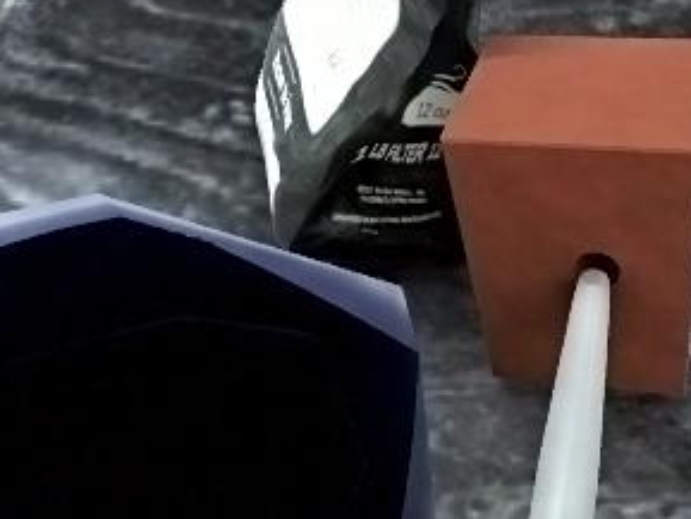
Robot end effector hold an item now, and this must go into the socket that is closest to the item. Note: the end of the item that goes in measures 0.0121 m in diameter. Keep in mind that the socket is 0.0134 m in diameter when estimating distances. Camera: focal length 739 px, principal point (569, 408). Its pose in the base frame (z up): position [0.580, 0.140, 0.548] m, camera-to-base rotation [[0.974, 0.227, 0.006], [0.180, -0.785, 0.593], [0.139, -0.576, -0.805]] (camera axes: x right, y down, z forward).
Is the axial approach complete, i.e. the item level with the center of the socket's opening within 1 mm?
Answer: yes

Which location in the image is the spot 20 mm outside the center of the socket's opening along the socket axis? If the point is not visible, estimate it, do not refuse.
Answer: (585, 321)

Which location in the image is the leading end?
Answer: (595, 275)

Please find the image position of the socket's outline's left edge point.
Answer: (574, 265)

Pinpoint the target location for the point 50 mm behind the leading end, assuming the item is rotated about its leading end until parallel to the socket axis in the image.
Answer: (562, 413)

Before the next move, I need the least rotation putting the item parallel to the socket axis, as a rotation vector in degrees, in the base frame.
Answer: [0, 0, -4]

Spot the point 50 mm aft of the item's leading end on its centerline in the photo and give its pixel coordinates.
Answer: (575, 415)

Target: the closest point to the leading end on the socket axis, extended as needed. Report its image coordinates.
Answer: (596, 271)

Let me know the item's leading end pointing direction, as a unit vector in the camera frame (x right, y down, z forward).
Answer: [0.12, -0.79, 0.60]

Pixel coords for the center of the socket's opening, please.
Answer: (597, 270)

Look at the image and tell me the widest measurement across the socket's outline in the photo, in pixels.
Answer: 47 px

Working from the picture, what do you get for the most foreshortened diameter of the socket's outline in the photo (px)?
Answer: 35 px

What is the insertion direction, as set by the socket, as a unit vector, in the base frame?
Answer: [0.00, 1.00, 0.00]

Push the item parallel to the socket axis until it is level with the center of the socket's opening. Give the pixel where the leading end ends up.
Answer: (595, 275)

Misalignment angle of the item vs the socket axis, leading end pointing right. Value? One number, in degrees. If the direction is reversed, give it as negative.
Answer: -4

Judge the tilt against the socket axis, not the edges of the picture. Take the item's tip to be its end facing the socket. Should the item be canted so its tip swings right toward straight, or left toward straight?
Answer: Right
